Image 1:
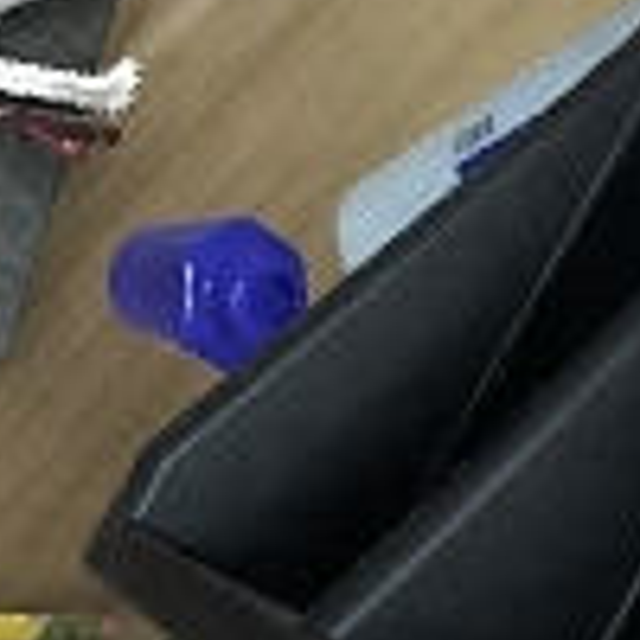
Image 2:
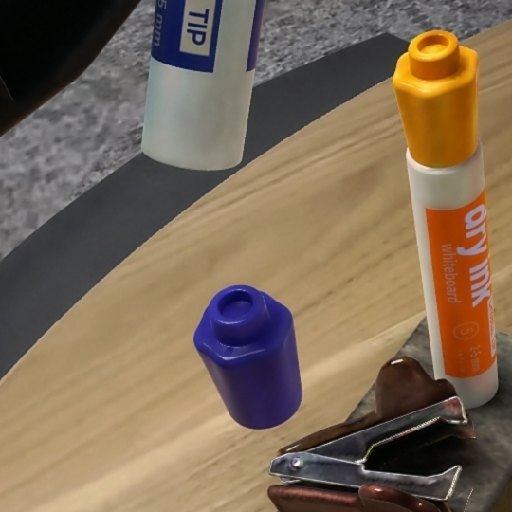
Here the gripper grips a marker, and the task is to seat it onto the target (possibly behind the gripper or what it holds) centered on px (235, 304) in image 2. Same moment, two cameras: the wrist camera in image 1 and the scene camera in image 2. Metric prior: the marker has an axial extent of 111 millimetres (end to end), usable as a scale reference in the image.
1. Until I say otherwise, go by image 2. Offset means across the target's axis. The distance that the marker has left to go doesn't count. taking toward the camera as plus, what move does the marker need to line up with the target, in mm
+7.7 mm

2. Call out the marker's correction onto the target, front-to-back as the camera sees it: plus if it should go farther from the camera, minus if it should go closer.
-7.7 mm

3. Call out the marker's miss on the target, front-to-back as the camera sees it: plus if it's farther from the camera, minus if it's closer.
+7.7 mm

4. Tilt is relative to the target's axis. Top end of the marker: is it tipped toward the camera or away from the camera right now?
away

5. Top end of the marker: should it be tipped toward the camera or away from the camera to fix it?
toward

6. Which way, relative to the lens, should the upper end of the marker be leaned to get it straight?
Toward the lens

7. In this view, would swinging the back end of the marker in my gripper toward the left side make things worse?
No
